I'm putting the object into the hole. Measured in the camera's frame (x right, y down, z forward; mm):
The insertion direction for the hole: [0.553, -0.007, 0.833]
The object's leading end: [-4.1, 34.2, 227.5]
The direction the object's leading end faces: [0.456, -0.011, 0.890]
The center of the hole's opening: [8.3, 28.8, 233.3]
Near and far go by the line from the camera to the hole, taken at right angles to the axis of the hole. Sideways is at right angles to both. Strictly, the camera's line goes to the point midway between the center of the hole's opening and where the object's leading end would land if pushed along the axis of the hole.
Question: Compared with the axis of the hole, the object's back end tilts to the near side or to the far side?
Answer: near side

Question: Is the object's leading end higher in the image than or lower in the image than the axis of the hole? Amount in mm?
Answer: lower, 3.3 mm

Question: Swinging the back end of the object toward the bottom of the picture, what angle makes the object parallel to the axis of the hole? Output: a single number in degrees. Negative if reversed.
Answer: -2

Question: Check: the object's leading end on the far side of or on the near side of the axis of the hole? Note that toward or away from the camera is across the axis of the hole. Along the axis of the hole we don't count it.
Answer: far side
